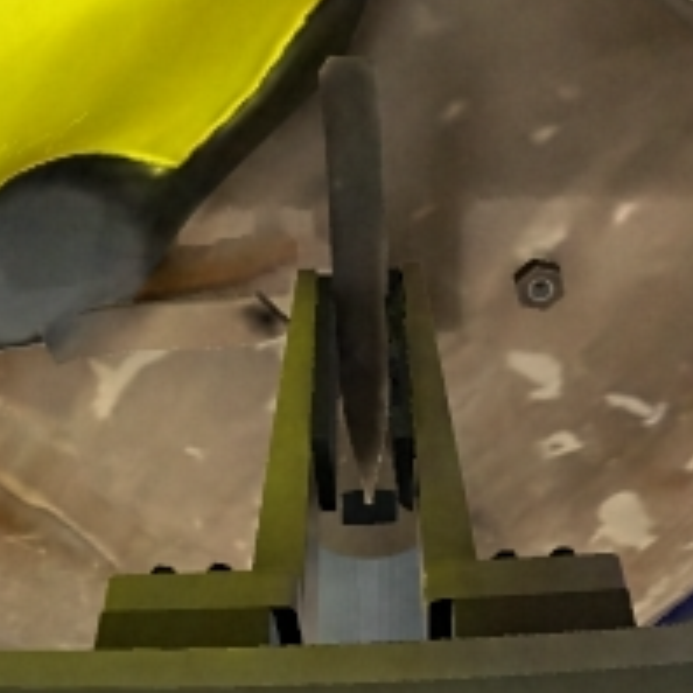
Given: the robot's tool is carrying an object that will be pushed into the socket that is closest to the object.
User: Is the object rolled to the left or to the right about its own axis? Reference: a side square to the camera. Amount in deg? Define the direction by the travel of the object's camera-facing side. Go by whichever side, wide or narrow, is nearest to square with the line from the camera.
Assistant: Hard to tell from this view: probably between 23 degrees left and 9 degrees right. A closer look or another angle would help.
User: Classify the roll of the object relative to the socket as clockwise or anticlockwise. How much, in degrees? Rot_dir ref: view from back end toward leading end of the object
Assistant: Unclear from this view: somewhere between 28 degrees clockwise and 4 degrees anticlockwise. A closer look or another angle would help.
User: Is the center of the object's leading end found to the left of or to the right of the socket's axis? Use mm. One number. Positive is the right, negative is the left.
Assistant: +0.6
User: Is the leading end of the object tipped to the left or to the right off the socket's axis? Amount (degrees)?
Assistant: 1 degree right
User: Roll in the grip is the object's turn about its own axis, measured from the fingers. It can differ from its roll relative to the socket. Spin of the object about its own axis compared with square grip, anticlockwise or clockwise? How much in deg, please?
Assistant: Unclear from this view: somewhere between 24 degrees clockwise and 8 degrees anticlockwise. I'd look again from closer, or from another side.
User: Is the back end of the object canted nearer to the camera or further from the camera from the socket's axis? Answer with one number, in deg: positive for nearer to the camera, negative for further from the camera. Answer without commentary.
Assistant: +3
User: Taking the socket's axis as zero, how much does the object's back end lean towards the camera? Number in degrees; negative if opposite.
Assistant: +3
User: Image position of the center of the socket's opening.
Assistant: x=369, y=506
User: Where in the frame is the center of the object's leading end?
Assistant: x=371, y=491
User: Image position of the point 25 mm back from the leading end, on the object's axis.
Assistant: x=367, y=412
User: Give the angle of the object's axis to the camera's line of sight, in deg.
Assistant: 45
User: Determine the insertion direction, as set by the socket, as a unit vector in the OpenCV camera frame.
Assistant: [0.03, 0.74, 0.67]
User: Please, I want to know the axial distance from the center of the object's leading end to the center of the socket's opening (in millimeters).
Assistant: 5.1
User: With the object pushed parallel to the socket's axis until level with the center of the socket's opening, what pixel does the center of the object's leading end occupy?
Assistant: x=372, y=507
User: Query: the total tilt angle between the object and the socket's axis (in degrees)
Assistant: 3
